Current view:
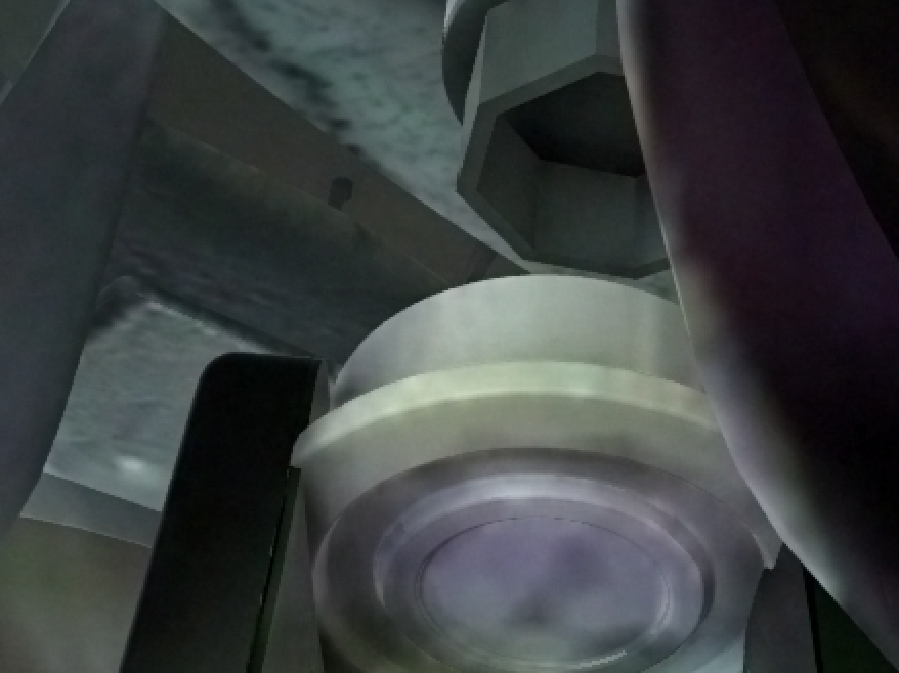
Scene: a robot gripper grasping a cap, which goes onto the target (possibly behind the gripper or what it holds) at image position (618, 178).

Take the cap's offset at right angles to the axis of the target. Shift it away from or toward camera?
Toward

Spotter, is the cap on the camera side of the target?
No

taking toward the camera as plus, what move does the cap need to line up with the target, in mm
+1.7 mm

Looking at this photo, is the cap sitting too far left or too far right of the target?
It's sitting too far left.

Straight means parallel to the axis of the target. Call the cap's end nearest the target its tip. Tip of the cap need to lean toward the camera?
Yes

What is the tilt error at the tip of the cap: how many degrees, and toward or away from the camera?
13° away from the camera
